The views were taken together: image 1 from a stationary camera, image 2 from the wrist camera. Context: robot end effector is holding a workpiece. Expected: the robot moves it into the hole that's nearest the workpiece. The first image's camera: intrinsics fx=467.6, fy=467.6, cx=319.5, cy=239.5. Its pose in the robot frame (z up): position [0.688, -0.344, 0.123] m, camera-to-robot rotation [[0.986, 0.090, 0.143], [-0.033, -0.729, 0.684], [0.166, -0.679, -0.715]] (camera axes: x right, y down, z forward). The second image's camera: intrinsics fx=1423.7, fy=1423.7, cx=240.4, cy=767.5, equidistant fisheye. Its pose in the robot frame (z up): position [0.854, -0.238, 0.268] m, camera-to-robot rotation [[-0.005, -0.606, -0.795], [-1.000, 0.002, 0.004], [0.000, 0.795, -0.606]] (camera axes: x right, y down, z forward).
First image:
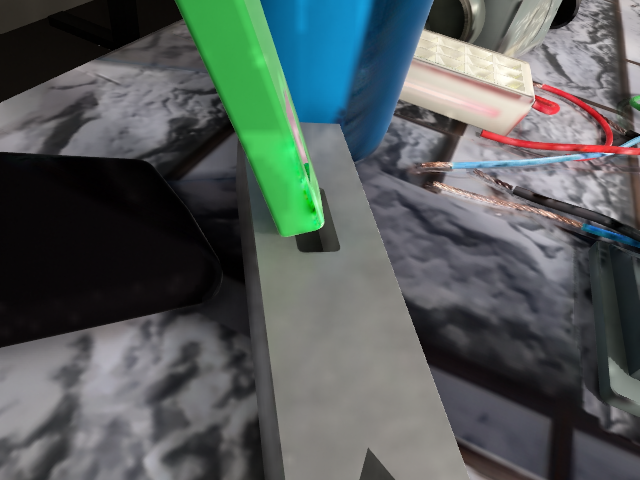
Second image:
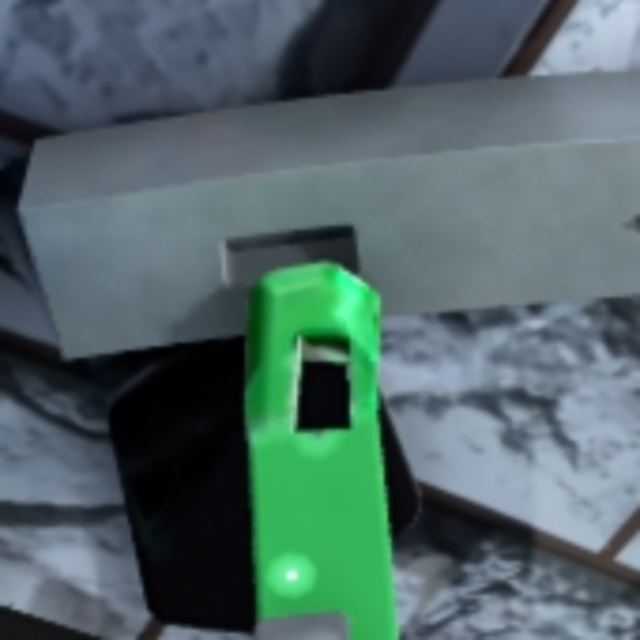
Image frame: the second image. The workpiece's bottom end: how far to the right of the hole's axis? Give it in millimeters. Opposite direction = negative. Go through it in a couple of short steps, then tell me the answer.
Leading end at (309, 274), hole at (289, 257)
Gap along the axis ≈ 2.6 mm
Pushed straight in, it lands at (308, 266)
Its miss has a component of 18.3 px to the right
Scale that way ≈ 5.17 px/mm
Offset = 18.3 / 5.17 = 3.5 mm
=> +3.5
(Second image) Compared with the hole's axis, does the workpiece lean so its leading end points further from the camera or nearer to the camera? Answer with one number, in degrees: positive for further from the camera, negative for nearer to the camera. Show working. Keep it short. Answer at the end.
Leading end at (309, 274)
50 mm back along its center line: (320, 506)
If it were straight, that would be at (319, 435)
The difference has a component of 86.0 px further from the camera
At about 4.36 px/mm, that's 86.0 / 4.36 = 19.7 mm
Its rear end leans asin(19.7 / 50) = 23° that way, so its leading end points nearer to the camera
=> -23
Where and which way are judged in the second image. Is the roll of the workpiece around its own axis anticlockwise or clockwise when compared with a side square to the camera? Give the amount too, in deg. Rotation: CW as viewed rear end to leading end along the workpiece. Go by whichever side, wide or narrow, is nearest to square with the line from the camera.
1° clockwise
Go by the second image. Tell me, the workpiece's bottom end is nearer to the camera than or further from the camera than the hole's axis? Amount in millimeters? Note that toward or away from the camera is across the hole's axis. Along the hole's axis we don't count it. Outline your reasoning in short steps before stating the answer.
The second image: leading end at (309, 274), hole at (289, 257)
The first image: leading end at (305, 219), hole at (311, 217)
Let g be the gap along the axis, d the offset away from the second image's camera, and s the offset to the right in the second image
s ≈ 3.5 mm
In the second image it looks 3.5 mm out along the axis: 0.53 g + 0.85 d - 0.01 s = 3.5
In the first image it looks -0.8 mm out along the axis: 0.73 g - 0.16 d - 0.67 s = -0.8
Solving: g = 2.7 mm, d = 2.5 mm
=> 2.5 mm further
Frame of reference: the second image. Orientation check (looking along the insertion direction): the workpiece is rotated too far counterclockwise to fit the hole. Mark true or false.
False
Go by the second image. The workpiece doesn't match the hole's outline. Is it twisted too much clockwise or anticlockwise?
clockwise
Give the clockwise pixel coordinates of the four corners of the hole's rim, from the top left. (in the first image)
(285, 187), (323, 187), (341, 251), (298, 252)
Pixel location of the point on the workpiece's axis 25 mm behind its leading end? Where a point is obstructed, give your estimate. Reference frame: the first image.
(278, 148)
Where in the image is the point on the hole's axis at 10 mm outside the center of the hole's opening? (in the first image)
(317, 191)
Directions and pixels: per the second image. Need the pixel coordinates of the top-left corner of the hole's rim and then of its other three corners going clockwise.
(216, 240), (354, 223), (361, 274), (226, 290)
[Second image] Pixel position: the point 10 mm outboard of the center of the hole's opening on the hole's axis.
(291, 284)
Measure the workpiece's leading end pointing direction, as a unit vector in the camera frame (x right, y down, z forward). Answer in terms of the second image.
[-0.02, -0.97, 0.24]
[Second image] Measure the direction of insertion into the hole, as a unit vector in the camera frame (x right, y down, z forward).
[0.00, -0.80, 0.61]
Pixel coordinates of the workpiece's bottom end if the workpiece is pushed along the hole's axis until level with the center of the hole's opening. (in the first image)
(304, 225)
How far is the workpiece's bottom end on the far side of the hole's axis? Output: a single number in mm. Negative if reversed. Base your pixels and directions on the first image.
-4.0
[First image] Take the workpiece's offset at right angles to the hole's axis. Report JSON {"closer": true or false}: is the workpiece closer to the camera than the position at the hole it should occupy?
{"closer": true}
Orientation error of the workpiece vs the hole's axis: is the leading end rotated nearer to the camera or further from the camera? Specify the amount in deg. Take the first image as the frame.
5° further
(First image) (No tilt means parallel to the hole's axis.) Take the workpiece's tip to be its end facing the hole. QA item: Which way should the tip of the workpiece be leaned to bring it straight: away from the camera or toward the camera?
The tip should be leaned 5° toward the camera.
